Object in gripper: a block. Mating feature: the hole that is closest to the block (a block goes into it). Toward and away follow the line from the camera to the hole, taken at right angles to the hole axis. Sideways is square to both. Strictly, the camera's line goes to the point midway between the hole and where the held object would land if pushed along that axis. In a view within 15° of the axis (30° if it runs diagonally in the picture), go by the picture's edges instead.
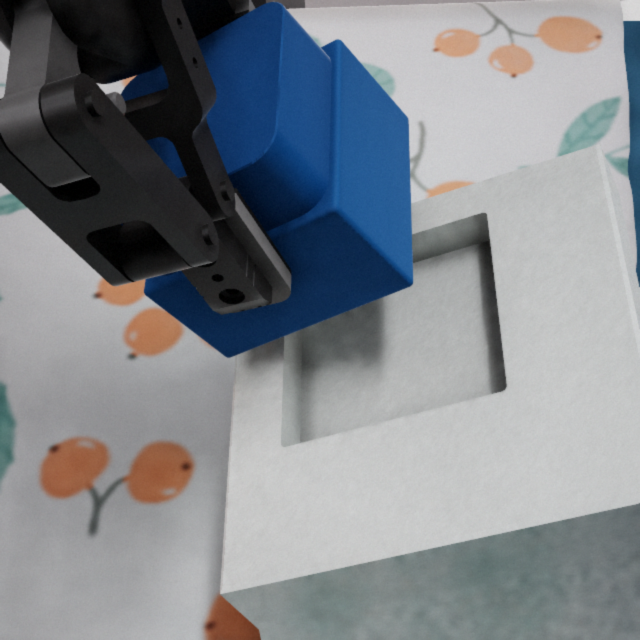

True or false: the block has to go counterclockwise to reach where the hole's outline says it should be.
True.
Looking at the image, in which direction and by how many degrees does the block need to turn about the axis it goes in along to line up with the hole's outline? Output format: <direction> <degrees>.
counterclockwise 3
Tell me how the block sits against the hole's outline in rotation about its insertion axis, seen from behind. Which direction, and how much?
Clockwise, 3 degrees
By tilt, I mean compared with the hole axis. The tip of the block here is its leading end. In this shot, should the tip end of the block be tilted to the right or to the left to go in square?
It should be tilted to the left.
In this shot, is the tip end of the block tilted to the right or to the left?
It's tilted to the right.
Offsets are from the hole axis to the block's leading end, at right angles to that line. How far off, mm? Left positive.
2.1 mm
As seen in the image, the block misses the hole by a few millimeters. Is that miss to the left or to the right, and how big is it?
To the left, 2.1 mm
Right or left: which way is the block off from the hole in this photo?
It's off to the left.
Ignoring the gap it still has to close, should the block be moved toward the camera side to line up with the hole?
Yes
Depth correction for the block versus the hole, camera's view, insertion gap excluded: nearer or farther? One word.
nearer
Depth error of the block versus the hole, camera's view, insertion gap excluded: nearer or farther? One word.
farther
